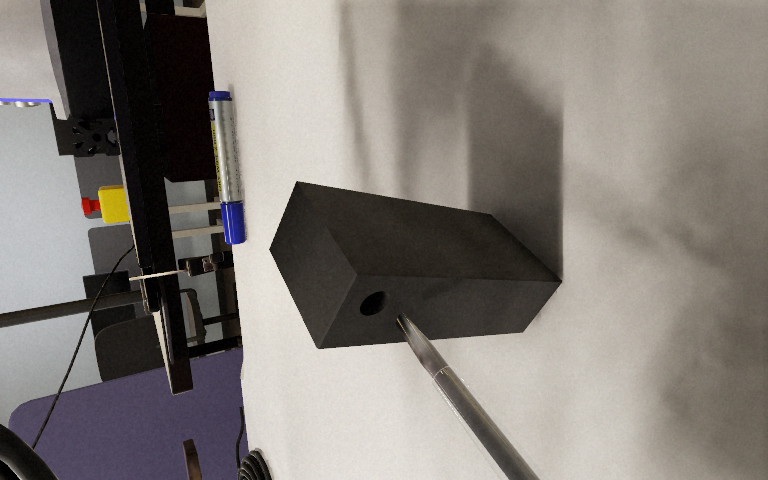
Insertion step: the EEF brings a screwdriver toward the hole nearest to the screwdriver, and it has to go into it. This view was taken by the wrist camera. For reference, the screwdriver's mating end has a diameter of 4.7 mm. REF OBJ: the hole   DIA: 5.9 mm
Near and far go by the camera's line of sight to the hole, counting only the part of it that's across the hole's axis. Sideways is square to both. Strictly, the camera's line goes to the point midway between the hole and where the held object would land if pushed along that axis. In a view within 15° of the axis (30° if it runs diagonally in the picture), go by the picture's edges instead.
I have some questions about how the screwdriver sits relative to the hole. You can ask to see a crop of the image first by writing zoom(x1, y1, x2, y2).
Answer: zoom(320, 220, 580, 480)
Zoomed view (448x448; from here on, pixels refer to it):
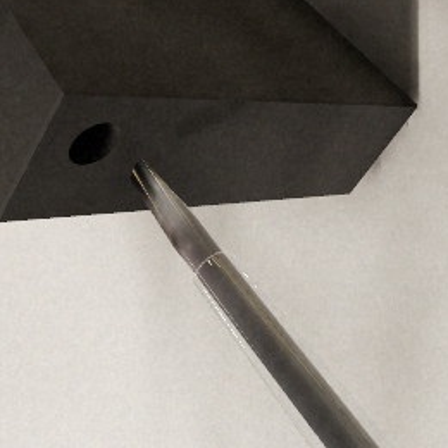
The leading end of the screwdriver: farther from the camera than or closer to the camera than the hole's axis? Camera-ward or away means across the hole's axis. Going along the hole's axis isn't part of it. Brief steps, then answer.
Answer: Leading end at [135, 168], hole at [94, 144]
Gap along the axis ≈ 2.3 mm
Pushed straight in, it lands at [125, 153]
Its miss has a component of 25.2 px farther from the camera
Scale that way ≈ 5.33 px/mm
Offset = 25.2 / 5.33 = 4.7 mm
So: farther
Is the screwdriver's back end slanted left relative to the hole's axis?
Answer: no
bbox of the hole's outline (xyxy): [68, 122, 119, 164]
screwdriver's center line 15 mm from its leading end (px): [219, 276]
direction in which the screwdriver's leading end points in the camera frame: [-0.50, -0.57, 0.65]
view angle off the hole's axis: 55°
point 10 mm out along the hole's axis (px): [141, 216]
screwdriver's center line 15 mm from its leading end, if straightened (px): [212, 281]
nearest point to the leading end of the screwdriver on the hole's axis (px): [104, 159]
